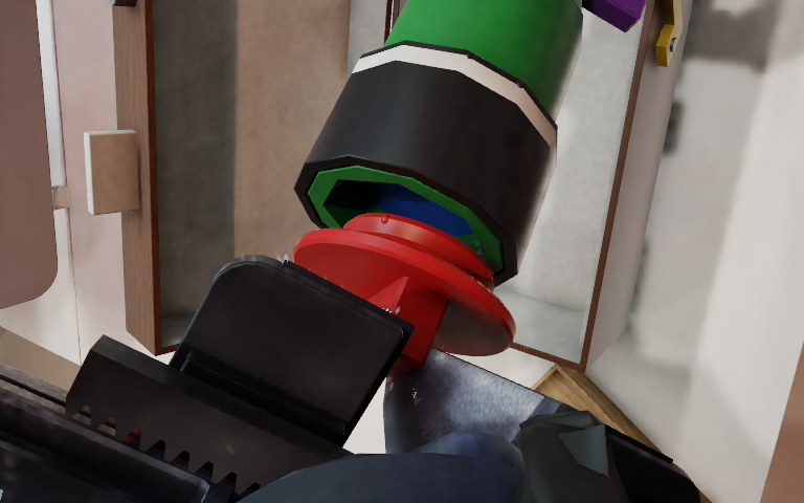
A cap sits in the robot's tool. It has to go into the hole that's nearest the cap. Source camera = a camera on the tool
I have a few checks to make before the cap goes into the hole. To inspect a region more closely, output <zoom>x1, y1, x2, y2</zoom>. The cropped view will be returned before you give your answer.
<zoom>240, 140, 600, 500</zoom>
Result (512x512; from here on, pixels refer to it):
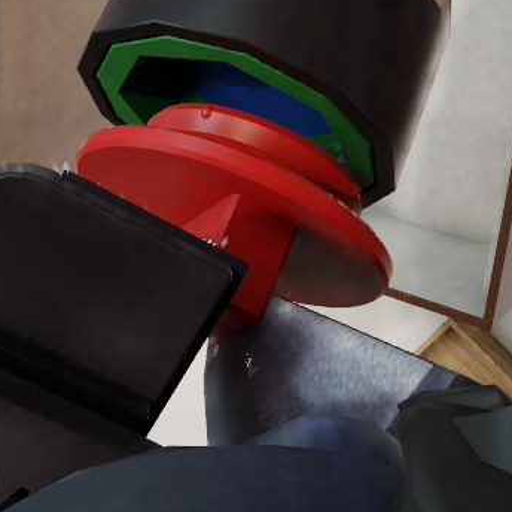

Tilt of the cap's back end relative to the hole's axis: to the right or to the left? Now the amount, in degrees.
0°

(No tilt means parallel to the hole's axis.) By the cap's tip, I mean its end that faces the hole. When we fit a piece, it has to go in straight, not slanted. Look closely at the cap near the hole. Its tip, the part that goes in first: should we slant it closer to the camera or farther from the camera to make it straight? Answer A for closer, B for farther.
B

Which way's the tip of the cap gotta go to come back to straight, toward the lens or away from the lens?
Away
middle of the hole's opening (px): (232, 129)
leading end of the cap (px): (255, 164)
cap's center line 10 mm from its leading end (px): (234, 213)
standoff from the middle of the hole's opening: 4.8 mm
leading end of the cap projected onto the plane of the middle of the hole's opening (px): (265, 142)
